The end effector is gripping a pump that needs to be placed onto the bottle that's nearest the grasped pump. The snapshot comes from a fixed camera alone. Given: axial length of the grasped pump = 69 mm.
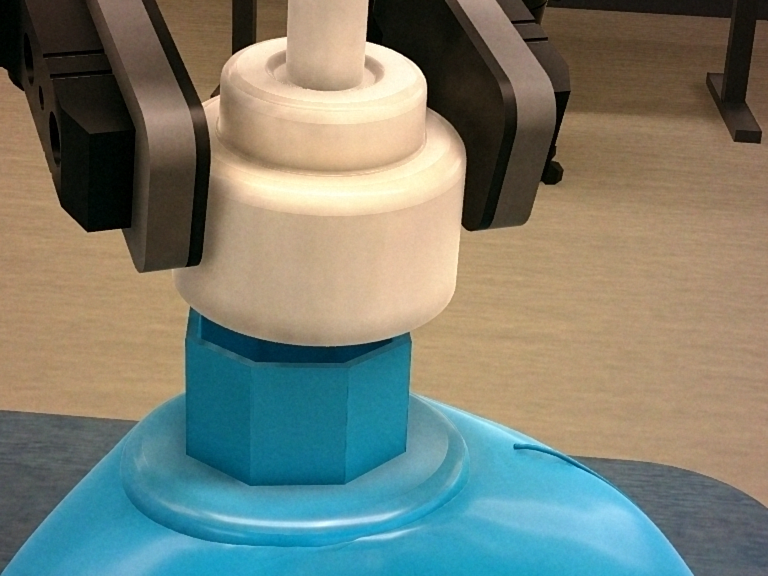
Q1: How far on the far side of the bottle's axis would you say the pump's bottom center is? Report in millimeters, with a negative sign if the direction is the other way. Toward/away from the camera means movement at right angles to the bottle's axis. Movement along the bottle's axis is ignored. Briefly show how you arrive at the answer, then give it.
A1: Bottom at [314, 270], bottle at [298, 320]
Gap along the axis ≈ 6.9 mm
Pushed straight on, it lands at [313, 321]
Its miss has a component of 0.2 px away from the camera
Scale that way ≈ 3.12 px/mm
Offset = 0.2 / 3.12 = 0.1 mm
So: 0.1
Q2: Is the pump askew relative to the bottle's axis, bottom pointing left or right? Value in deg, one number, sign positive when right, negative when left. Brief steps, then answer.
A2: Bottom at [314, 270]
30 mm back along its center line: [326, 44]
If it were straight, that would be at [321, 33]
The difference has a component of 4.8 px right
At about 8.59 px/mm, that's 4.8 / 8.59 = 0.6 mm
Its back end leans asin(0.6 / 30) = 1° that way, so its bottom points left
So: -1
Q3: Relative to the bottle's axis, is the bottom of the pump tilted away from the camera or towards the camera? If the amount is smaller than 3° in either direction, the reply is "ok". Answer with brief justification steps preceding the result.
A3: If it were straight, the pump would be seen about 69° from end-on
It's seen about 61° from end-on
Its back end leans 69 - 61 = 8° towards the camera, so its bottom points away from the camera
So: Away
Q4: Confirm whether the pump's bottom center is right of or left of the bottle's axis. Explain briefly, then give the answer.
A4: Bottom at [314, 270], bottle at [298, 320]
Gap along the axis ≈ 6.9 mm
Pushed straight on, it lands at [313, 321]
Its miss has a component of 14.7 px right
Scale that way ≈ 7.88 px/mm
Offset = 14.7 / 7.88 = 1.9 mm
So: Right
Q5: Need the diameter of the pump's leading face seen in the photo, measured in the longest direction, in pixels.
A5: 283 px
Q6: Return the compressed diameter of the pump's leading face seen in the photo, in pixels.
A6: 139 px
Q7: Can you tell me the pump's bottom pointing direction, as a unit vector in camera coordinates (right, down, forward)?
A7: [-0.07, 0.86, 0.50]
